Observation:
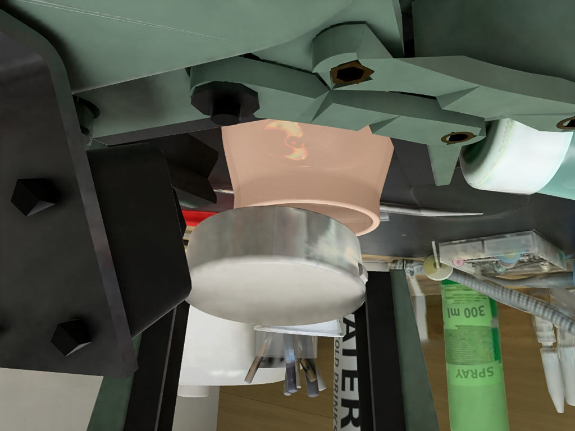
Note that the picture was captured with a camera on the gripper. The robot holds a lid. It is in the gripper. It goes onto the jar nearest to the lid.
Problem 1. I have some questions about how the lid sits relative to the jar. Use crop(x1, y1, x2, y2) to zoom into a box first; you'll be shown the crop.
crop(70, 60, 410, 400)
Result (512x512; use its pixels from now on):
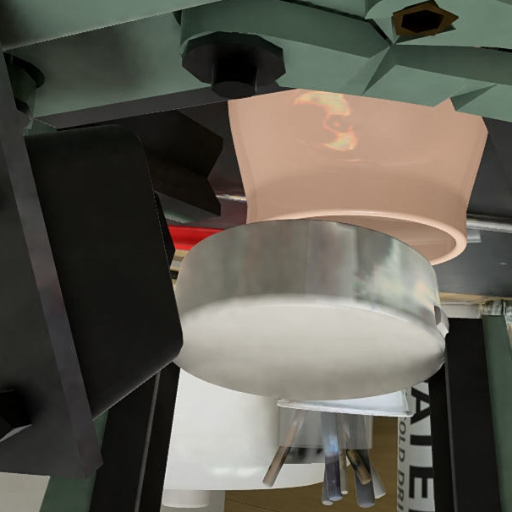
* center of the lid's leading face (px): (308, 285)
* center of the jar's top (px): (355, 247)
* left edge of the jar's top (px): (244, 243)
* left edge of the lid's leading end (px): (181, 280)
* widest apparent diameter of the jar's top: 222 px
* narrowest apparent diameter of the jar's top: 59 px
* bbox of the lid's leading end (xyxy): [179, 217, 436, 333]
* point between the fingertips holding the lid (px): (307, 309)
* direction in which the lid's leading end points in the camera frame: [0.03, -0.86, 0.51]
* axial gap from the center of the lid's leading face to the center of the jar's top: 9.2 mm
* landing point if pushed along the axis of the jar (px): (310, 245)
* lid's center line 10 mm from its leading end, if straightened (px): (306, 330)
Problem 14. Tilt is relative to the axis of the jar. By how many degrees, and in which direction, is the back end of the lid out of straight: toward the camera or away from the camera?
14°, toward the camera
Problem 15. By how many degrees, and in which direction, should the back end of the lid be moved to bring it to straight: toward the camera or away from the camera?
14°, away from the camera
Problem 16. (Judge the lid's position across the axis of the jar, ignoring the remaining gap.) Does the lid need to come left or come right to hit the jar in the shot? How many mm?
Right, 10.1 mm
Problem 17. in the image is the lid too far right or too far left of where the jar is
too far left
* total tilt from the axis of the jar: 14°
